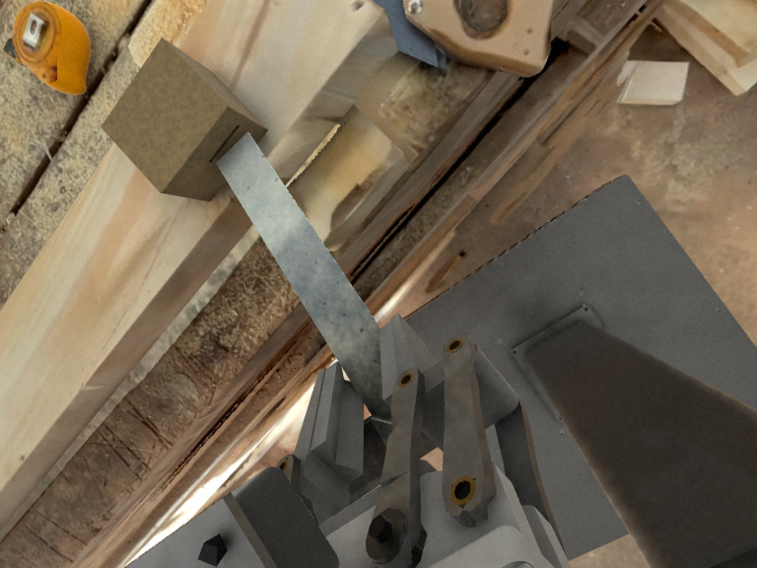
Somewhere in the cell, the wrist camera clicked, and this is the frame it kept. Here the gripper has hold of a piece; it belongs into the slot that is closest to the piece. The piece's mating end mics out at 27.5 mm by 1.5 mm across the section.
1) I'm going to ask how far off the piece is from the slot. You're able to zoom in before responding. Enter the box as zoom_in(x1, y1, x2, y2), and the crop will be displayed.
zoom_in(160, 30, 380, 250)
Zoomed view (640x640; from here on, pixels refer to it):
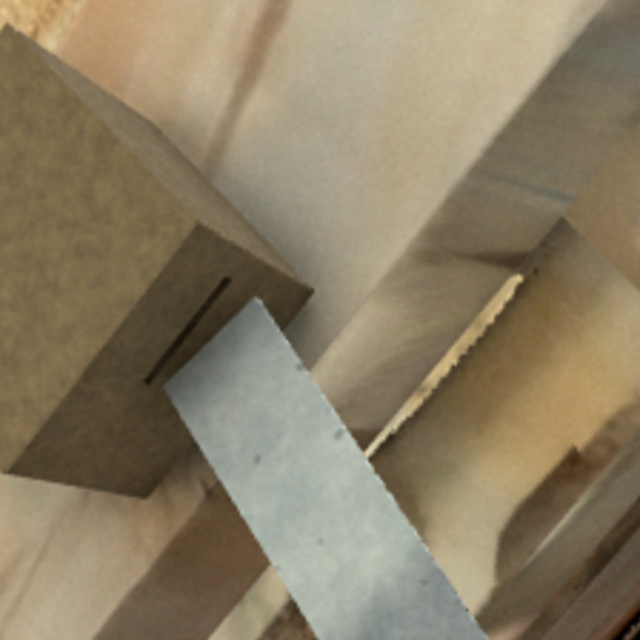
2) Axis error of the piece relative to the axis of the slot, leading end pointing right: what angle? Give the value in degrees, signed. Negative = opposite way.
9
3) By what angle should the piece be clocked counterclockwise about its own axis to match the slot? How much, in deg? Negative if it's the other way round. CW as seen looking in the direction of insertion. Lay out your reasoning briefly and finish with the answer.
Across its leading end, its midline runs from [165, 388] to [257, 298]
Matched to the slot, that would run from [167, 389] to [255, 296]
So it's rolled about 3° clockwise
Answer: 3
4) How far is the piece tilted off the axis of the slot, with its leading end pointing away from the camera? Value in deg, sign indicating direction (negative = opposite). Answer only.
11
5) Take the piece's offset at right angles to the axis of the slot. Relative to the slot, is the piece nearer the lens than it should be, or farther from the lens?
Farther
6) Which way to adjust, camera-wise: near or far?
Near.
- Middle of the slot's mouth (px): [186, 332]
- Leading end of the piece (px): [210, 343]
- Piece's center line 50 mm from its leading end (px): [324, 520]
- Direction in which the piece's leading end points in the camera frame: [-0.55, -0.79, 0.28]
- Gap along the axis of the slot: 3.1 mm
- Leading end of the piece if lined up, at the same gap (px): [195, 342]
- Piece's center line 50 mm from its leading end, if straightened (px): [371, 513]
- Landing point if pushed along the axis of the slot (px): [201, 333]
